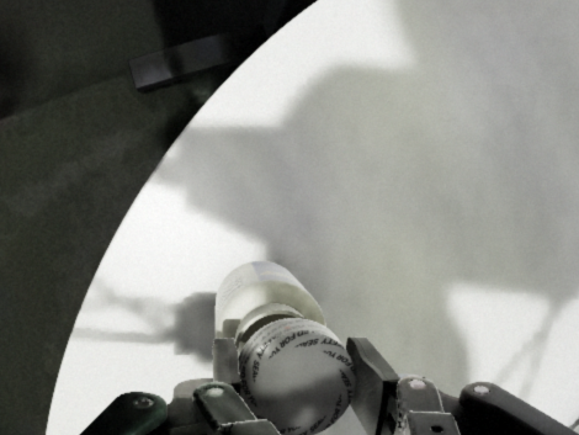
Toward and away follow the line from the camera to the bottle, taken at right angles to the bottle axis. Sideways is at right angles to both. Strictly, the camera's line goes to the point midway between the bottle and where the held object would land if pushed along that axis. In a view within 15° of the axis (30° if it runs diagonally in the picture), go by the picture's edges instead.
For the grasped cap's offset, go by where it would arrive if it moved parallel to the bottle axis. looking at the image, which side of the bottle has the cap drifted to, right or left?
right

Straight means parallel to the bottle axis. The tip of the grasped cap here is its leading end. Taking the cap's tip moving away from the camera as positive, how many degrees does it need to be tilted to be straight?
4°

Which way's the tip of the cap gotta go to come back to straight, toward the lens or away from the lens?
Away

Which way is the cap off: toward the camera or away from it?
Away from the camera, 3.9 mm.
